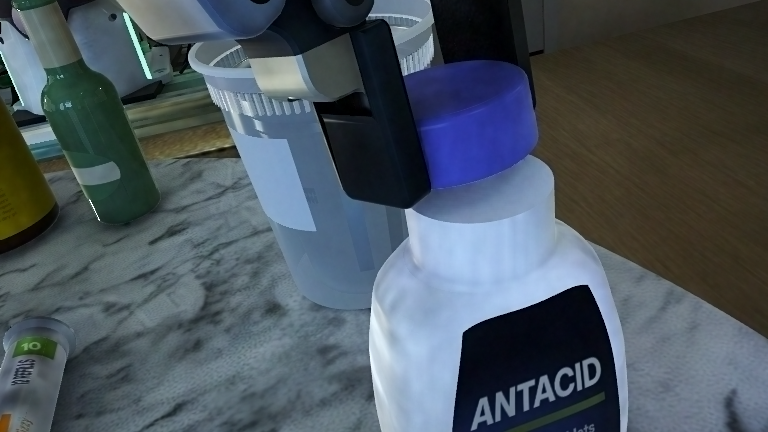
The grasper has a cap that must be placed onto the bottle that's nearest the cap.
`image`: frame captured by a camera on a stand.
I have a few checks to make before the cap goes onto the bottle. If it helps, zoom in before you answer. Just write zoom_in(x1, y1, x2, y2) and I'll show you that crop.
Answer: zoom_in(300, 0, 620, 320)
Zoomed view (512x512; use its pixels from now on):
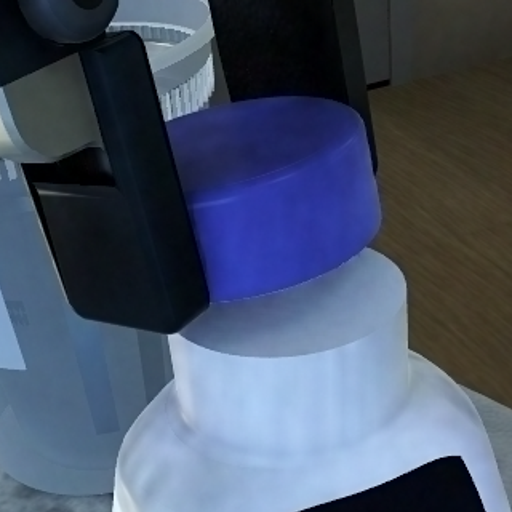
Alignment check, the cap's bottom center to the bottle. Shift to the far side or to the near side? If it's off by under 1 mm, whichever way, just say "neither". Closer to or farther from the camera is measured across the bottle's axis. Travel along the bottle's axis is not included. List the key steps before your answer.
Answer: Bottom at (242, 239), bottle at (281, 289)
Gap along the axis ≈ 7.1 mm
Pushed straight on, it lands at (247, 281)
Its miss has a component of 12.4 px to the far side
Scale that way ≈ 3.29 px/mm
Offset = 12.4 / 3.29 = 3.8 mm
Final answer: Near side
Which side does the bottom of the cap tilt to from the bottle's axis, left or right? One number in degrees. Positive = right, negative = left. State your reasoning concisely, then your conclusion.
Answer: Bottom at (242, 239)
10 mm back along its center line: (229, 175)
If it were straight, that would be at (235, 176)
The difference has a component of 5.9 px left
At about 7.1 px/mm, that's 5.9 / 7.1 = 0.8 mm
Its tail end leans asin(0.8 / 10) = 5° that way, so its bottom points right
Final answer: 5
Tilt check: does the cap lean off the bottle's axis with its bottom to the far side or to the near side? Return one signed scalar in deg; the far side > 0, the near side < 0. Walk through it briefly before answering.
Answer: Bottom at (242, 239)
10 mm back along its center line: (229, 175)
If it were straight, that would be at (235, 176)
The difference has a component of 1.2 px to the far side
At about 2.76 px/mm, that's 1.2 / 2.76 = 0.4 mm
Its tail end leans asin(0.4 / 10) = 2° that way, so its bottom points to the near side
Final answer: -2
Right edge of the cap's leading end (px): (380, 211)
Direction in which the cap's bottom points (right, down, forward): [0.24, 0.85, 0.47]
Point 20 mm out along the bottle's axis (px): (268, 162)
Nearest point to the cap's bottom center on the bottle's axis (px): (277, 246)
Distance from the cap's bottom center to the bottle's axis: 6.1 mm
